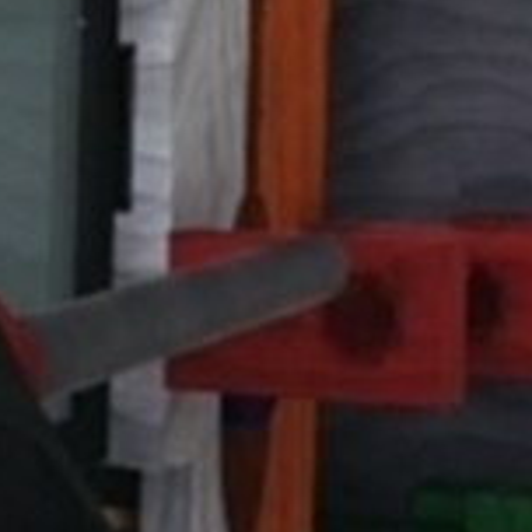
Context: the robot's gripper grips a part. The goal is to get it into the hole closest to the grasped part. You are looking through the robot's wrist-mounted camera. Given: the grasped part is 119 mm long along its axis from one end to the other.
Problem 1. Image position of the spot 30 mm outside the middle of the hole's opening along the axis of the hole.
[264, 337]
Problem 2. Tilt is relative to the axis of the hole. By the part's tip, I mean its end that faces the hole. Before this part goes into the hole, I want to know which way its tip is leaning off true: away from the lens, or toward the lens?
Toward the lens
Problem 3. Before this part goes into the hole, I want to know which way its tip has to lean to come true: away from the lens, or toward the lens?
Away from the lens
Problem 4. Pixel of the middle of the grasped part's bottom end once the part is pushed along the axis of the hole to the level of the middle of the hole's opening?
[371, 256]
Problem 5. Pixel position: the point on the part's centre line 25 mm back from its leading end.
[247, 289]
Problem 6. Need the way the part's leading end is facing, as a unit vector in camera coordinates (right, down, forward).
[0.39, 0.03, 0.92]
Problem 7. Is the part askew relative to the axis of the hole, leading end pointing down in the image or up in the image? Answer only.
up
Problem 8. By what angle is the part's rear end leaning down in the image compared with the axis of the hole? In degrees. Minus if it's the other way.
4
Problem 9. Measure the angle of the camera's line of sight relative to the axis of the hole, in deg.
21
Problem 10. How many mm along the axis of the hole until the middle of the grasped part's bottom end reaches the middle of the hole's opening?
12.1 mm
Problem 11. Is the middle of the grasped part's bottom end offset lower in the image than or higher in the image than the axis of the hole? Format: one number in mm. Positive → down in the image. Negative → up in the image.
-7.4
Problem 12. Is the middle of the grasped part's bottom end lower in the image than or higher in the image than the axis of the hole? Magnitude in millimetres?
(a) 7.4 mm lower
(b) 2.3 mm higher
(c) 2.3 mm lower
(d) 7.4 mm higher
d
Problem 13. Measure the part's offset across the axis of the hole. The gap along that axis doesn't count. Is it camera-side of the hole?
Yes.
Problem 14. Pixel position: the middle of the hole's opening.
[358, 319]
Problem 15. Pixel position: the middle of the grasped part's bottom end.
[336, 260]
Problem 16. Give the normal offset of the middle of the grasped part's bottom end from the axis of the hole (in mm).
8.0
